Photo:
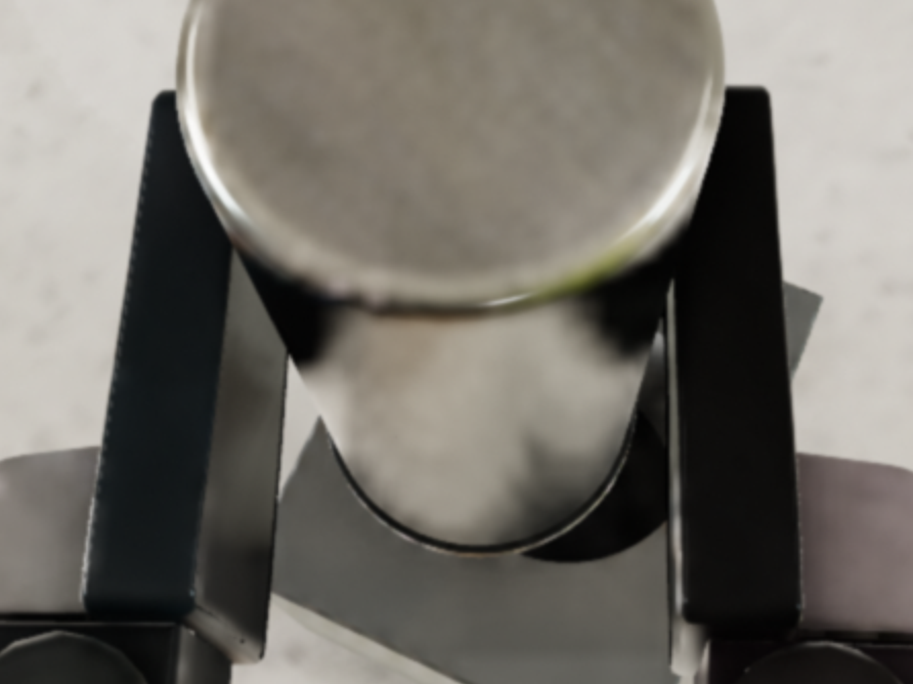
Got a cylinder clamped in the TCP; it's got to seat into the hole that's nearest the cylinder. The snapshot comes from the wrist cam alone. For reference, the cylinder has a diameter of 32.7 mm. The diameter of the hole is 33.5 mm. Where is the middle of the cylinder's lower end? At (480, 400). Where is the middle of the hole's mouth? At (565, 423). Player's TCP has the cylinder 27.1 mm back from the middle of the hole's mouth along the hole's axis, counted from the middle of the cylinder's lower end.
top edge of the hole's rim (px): (561, 294)
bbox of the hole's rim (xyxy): [430, 295, 701, 561]
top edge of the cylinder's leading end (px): (480, 254)
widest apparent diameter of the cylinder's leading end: 308 px
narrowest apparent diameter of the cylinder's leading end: 302 px
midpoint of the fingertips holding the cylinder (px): (467, 139)
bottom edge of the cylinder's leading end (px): (480, 558)
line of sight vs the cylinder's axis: 14.0 deg
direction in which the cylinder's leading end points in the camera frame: [0.02, 0.41, 0.91]
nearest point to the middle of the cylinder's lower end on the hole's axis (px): (569, 363)
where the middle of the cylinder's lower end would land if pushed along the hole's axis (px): (487, 455)
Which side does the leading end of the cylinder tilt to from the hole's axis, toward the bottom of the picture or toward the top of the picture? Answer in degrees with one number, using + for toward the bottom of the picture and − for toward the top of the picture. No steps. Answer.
-0.4
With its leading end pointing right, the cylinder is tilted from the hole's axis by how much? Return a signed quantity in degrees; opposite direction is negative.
-0.7
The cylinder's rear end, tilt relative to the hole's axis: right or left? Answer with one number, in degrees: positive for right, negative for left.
0.7
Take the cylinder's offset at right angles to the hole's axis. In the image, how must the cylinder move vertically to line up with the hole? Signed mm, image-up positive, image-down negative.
+4 mm
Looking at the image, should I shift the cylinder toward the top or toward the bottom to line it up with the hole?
Shift it toward the top of the image.
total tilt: 0.8 deg
